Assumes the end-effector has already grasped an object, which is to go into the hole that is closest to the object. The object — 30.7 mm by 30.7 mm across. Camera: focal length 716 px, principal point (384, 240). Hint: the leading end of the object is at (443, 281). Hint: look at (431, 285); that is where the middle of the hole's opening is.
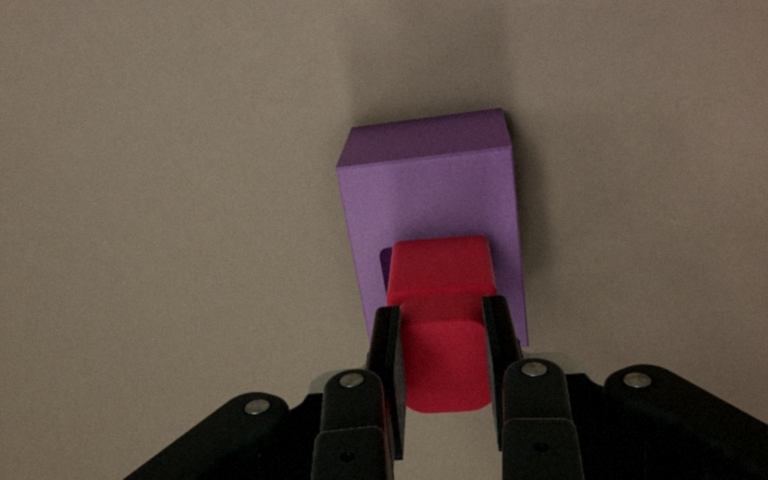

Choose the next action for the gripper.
Swing the object's tail end 5° farther from the camera, pivoting on its leading end. Twist it 2° counterclockwise, as seen from its tail end. Shift the object 3.7 mm left and 3.8 mm farther from the camera. Then push it straight in.
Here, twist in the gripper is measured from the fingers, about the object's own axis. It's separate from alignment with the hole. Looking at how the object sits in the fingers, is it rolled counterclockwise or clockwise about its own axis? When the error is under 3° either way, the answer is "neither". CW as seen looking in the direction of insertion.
neither
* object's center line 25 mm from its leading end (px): (444, 315)
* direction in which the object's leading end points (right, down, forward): [0.07, -0.35, 0.94]
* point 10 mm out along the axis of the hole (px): (431, 301)
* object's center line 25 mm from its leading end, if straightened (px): (443, 322)
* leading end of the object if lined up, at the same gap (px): (431, 291)
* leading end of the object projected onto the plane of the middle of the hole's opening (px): (443, 275)
